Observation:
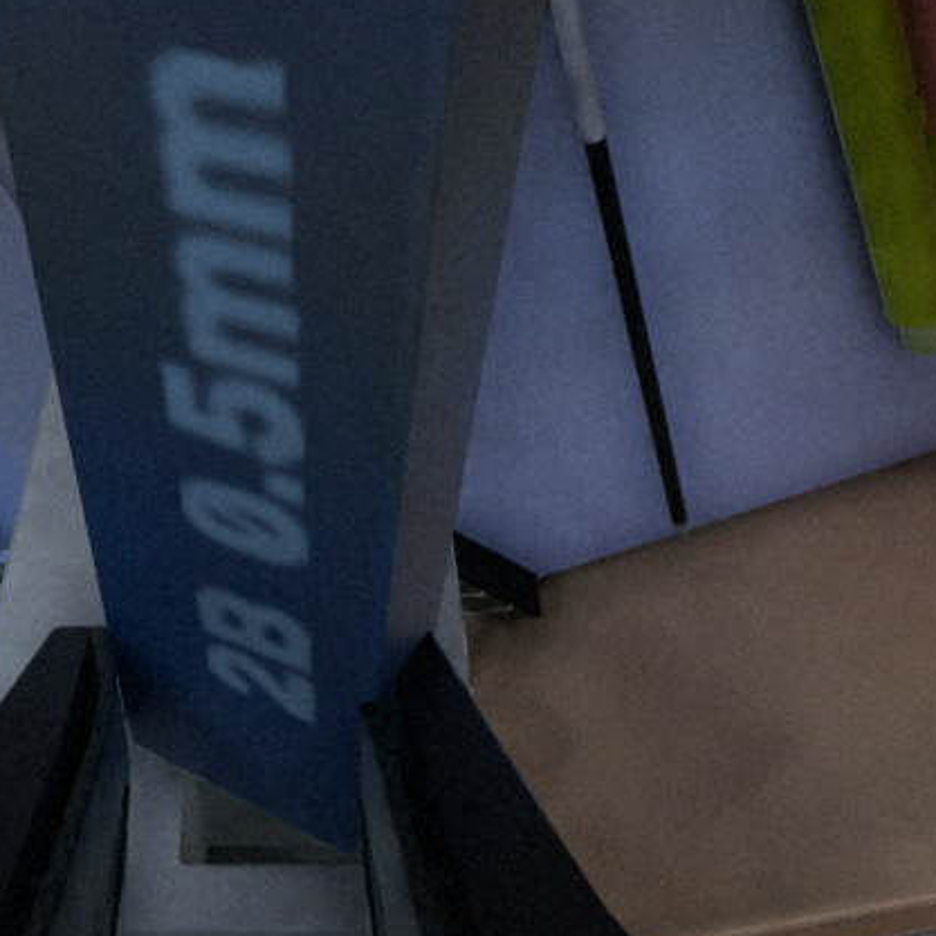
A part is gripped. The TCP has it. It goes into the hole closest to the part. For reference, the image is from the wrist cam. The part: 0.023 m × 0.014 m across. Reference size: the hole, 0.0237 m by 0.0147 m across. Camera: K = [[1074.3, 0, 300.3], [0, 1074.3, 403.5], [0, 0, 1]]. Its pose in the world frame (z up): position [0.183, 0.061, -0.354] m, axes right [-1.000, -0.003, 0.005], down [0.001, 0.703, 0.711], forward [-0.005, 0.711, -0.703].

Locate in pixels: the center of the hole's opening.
(299, 791)
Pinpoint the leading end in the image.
(275, 735)
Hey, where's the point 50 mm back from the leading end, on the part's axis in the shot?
(269, 320)
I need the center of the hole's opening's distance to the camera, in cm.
11.6 cm
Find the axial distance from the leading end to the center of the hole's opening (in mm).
14.2 mm
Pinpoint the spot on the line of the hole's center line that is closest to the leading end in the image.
(299, 723)
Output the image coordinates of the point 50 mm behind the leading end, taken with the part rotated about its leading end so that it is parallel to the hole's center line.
(263, 323)
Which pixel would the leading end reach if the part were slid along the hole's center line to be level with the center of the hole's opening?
(277, 803)
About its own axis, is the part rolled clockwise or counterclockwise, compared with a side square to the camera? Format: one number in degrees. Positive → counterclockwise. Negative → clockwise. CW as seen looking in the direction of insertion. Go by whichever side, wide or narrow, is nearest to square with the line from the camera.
-29
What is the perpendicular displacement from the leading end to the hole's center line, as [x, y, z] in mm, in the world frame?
[-2.2, 0.0, -1.3]
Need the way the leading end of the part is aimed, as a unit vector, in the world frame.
[0.01, 1.00, 0.01]
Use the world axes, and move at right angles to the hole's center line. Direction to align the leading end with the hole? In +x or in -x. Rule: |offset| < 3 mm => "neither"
neither
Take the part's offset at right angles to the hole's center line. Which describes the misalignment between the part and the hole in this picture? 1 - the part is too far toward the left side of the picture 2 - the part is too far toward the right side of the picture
1
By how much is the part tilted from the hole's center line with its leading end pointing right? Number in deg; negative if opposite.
0
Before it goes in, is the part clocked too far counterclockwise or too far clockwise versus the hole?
clockwise
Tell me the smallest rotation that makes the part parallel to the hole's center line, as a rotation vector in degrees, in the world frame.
[0, 0, 0]
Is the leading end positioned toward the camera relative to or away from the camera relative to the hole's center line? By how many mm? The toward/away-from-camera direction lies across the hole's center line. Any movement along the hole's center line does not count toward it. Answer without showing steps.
toward, 1.2 mm
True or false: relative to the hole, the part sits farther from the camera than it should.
False
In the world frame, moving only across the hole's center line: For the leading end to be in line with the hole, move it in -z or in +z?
-z
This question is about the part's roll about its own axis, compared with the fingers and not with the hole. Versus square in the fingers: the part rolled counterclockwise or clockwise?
clockwise
